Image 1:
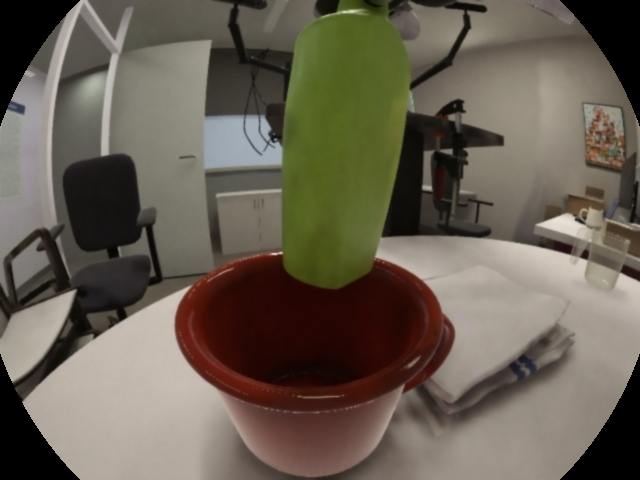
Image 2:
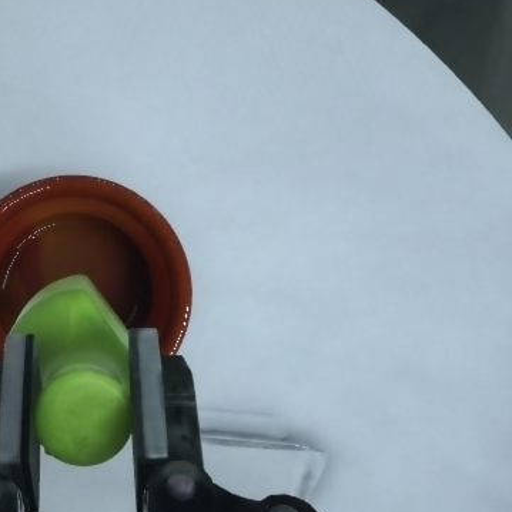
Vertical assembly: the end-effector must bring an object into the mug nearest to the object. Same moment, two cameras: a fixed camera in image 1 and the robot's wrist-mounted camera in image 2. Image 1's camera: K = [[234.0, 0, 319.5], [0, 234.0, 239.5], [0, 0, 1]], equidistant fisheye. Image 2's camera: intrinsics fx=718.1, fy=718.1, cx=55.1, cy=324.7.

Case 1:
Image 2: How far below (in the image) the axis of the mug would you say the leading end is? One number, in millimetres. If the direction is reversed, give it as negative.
8.5
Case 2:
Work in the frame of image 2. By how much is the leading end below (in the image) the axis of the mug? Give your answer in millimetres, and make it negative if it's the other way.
8.5
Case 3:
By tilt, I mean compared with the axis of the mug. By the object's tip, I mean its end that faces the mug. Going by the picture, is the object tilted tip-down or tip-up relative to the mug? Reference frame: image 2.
tip-up
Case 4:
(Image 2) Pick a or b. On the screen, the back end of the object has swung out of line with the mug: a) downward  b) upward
a
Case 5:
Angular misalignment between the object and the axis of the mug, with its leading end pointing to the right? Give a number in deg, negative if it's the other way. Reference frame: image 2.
0.7
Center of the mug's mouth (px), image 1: (307, 290)
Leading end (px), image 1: (329, 269)
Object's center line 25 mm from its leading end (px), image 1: (339, 199)
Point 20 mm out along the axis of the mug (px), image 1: (307, 234)
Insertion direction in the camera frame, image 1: [0.00, 0.96, 0.29]
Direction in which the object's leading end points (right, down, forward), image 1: [-0.13, 0.96, 0.27]
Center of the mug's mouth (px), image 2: (72, 295)
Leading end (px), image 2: (82, 318)
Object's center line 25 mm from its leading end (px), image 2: (82, 331)
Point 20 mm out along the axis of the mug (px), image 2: (72, 296)
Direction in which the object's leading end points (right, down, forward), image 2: [0.04, -0.18, 0.98]
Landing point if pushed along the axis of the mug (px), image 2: (82, 318)
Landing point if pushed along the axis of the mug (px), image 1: (328, 283)
